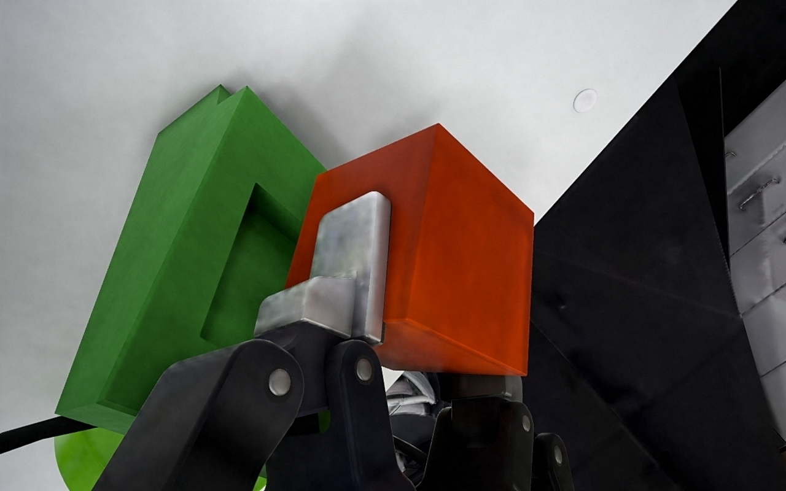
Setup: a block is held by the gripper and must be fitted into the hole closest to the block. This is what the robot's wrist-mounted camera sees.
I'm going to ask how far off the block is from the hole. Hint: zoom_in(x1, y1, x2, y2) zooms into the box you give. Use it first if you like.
zoom_in(100, 0, 530, 430)
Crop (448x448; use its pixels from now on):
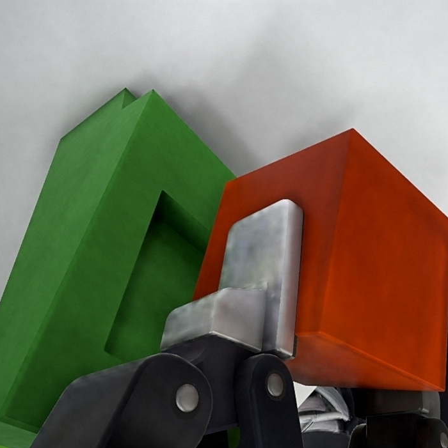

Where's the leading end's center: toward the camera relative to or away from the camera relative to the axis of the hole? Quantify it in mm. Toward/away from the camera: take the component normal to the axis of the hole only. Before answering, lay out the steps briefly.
Leading end at [266, 287], hole at [203, 306]
Gap along the axis ≈ 12.5 mm
Pushed straight in, it lands at [236, 297]
Its miss has a component of 34.2 px away from the camera
Scale that way ≈ 1.98 px/mm
Offset = 34.2 / 1.98 = 17.3 mm
Answer: Away, 17.3 mm

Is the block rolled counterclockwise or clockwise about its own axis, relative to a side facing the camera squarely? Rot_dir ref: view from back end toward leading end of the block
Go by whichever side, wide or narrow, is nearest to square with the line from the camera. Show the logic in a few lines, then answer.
Across its leading end, its midline runs from [249, 366] to [281, 218]
Square to the camera, that would run from [280, 366] to [252, 209]
So it's rolled about 29° clockwise
Answer: Clockwise

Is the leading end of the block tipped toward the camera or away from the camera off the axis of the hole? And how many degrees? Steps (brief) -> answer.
If it were straight, the block would be seen about 58° from end-on
It's seen about 42° from end-on
Its back end leans 58 - 42 = 16° toward the camera, so its leading end points away from the camera
Answer: Away, 16°

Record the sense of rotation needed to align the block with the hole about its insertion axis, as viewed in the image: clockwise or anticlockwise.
clockwise

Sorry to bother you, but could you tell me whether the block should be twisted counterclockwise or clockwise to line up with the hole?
Clockwise

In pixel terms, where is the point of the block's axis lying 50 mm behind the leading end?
[399, 263]

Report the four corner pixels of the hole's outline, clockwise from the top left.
[162, 188], [265, 280], [245, 424], [102, 350]

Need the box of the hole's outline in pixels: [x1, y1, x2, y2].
[102, 188, 265, 424]

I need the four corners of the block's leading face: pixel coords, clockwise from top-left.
[224, 181], [328, 248], [305, 386], [178, 342]

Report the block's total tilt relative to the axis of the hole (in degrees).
16°
